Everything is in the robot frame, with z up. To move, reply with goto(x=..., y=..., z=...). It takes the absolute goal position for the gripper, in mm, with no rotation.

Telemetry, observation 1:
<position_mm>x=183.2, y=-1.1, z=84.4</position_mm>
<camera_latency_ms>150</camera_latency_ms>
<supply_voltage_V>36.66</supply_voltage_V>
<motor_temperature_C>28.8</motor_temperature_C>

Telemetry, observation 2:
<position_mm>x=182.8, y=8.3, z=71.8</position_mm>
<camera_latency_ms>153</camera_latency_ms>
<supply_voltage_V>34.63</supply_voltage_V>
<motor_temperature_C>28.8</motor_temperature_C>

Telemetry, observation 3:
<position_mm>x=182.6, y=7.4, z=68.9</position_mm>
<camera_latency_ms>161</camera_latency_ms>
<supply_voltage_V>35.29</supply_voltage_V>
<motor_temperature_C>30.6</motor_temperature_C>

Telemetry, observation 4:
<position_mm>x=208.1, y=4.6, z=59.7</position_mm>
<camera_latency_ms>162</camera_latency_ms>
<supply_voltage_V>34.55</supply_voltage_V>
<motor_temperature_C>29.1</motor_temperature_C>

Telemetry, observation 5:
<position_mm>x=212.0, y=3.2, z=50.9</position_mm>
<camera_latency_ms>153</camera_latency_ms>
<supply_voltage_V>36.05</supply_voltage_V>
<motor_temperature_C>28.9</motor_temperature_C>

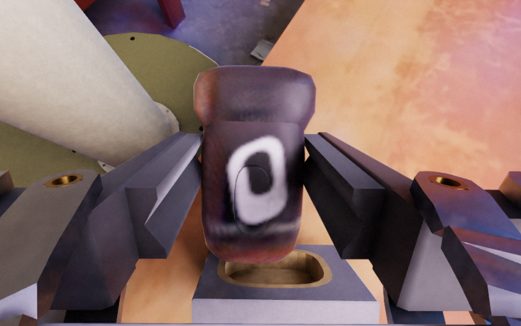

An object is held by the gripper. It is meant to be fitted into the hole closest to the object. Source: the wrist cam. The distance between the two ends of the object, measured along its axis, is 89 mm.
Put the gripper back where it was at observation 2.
goto(x=182.8, y=8.3, z=71.8)
